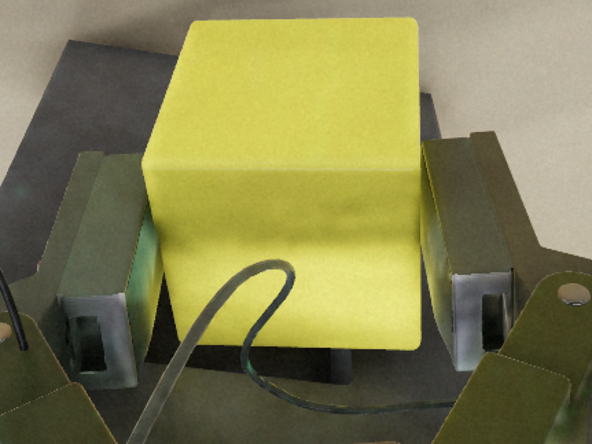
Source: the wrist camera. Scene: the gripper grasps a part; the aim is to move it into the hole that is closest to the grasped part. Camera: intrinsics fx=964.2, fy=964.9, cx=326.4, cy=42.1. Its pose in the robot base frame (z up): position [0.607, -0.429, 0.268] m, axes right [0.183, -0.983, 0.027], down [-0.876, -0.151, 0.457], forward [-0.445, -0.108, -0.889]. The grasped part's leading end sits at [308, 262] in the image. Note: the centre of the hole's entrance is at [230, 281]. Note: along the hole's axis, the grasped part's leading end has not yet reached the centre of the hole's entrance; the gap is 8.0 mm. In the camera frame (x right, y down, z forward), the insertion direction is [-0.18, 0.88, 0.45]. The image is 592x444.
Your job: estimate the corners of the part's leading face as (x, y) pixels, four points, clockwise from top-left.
[217, 187], [418, 188], [420, 354], [178, 349]
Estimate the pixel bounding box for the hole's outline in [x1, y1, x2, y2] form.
[87, 195, 353, 386]
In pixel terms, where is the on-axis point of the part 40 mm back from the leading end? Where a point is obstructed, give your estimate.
[294, 119]
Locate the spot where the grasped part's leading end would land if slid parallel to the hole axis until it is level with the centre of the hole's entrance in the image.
[302, 289]
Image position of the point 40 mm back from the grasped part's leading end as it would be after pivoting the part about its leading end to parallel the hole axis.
[342, 110]
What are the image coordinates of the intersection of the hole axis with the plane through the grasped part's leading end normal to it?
[235, 253]
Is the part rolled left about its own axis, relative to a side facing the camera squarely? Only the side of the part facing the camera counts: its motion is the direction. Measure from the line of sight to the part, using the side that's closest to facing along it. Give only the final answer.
Yes
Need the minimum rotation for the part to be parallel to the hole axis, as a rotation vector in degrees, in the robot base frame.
[0, 6, -14]
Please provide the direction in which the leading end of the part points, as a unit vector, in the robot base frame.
[-0.96, -0.24, -0.10]
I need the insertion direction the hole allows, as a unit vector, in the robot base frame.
[-1.00, 0.00, 0.00]
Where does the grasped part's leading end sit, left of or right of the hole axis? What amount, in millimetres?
Right, 16.2 mm
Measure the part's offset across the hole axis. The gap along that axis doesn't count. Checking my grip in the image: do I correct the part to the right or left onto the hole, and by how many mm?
Left, 16.2 mm
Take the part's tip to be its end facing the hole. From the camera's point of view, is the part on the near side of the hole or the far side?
The far side.
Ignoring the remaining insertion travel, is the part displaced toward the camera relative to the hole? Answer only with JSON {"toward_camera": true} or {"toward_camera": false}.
{"toward_camera": false}
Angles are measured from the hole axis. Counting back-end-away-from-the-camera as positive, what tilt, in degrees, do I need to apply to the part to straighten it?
8 degrees
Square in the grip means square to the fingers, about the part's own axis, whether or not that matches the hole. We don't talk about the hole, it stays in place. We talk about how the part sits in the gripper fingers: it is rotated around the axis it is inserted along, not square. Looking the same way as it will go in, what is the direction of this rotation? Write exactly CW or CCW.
CW
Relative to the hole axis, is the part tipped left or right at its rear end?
Left
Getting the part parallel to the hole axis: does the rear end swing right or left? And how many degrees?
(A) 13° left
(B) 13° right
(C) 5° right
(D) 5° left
B
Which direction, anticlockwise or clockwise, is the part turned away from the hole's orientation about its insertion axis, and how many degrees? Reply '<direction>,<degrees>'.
clockwise,5
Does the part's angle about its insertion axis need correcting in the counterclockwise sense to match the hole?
Yes.
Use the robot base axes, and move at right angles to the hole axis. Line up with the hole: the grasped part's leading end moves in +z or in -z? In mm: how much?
+z, 0.3 mm
